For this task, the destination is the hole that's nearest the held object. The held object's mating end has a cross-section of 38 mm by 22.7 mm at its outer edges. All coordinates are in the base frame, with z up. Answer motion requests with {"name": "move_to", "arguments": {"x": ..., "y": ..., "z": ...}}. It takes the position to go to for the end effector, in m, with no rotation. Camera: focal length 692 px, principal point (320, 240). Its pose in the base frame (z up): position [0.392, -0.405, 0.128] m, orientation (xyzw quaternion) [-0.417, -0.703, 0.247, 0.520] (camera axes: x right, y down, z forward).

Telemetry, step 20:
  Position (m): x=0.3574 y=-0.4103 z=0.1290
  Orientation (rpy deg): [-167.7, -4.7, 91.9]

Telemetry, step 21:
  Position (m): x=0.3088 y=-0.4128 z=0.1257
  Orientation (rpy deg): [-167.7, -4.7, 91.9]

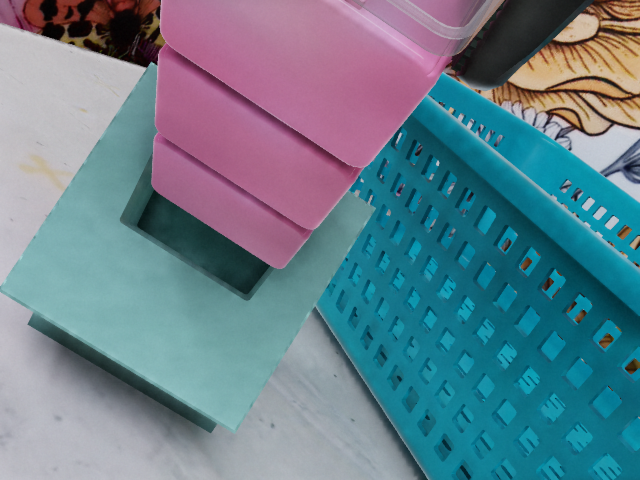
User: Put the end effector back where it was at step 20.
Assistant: {"name": "move_to", "arguments": {"x": 0.3574, "y": -0.4103, "z": 0.1290}}
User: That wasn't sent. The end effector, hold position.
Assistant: {"name": "move_to", "arguments": {"x": 0.3088, "y": -0.4128, "z": 0.1257}}
